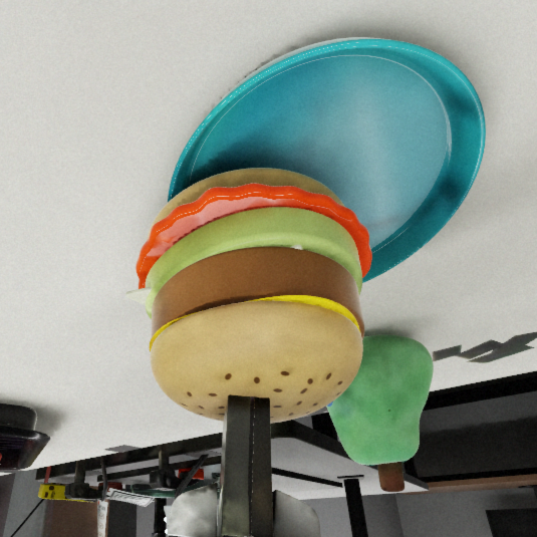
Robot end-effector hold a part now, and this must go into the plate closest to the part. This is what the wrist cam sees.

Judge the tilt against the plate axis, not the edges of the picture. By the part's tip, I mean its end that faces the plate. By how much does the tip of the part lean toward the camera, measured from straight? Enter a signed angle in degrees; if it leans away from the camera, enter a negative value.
3°
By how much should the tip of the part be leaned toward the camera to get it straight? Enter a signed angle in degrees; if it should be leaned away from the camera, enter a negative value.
-3°
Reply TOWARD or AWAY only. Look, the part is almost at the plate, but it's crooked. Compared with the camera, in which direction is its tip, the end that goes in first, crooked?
TOWARD
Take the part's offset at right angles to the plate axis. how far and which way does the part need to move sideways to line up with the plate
24 mm right
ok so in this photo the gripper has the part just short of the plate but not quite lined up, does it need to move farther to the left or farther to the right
farther to the right
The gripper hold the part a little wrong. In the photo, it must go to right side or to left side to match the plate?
Right side
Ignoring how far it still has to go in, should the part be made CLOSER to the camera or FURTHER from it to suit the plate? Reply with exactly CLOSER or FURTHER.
CLOSER
